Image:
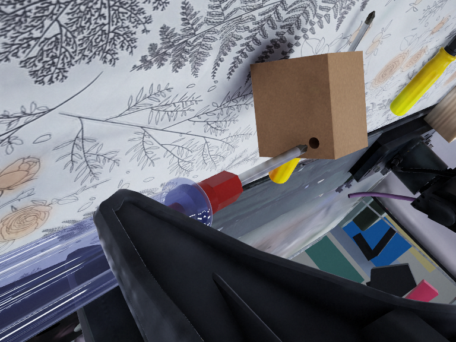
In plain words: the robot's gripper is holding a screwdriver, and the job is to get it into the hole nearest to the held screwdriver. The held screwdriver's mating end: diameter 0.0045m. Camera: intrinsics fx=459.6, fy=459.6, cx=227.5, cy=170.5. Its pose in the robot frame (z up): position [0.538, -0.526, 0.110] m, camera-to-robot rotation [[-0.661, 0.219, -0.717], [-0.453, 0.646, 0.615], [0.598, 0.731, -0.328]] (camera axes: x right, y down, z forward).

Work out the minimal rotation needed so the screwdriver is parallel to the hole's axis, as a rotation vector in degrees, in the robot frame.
[0, 5, 0]
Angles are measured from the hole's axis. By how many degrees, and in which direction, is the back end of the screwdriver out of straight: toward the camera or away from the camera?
2°, toward the camera
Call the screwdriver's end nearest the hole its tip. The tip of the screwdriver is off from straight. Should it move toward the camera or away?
toward
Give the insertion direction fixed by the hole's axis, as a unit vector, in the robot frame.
[-1.00, 0.00, 0.00]
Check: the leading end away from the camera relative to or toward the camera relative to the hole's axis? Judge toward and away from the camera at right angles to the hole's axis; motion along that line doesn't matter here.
Toward
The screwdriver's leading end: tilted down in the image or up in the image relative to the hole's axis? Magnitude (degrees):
Up, 5°
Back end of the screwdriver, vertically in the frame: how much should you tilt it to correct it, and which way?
5°, up
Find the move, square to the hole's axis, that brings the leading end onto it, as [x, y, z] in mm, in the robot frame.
[0.0, 1.5, -1.2]
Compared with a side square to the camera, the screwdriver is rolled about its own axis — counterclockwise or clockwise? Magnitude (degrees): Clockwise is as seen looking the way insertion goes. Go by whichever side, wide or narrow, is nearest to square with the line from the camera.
Hard to tell from this view: probably between 47° clockwise and 18° clockwise. I'd look again from closer, or from another side.
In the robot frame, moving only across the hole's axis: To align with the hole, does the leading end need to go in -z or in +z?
-z
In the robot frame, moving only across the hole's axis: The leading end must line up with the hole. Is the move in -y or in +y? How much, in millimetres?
+y, 1 mm
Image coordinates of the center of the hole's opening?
(314, 143)
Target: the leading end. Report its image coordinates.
(306, 146)
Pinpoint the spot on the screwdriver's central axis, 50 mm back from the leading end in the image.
(243, 178)
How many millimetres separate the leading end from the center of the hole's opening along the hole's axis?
9 mm
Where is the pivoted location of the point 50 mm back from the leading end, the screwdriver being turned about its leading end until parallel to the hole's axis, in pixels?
(236, 169)
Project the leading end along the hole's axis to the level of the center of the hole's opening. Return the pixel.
(317, 142)
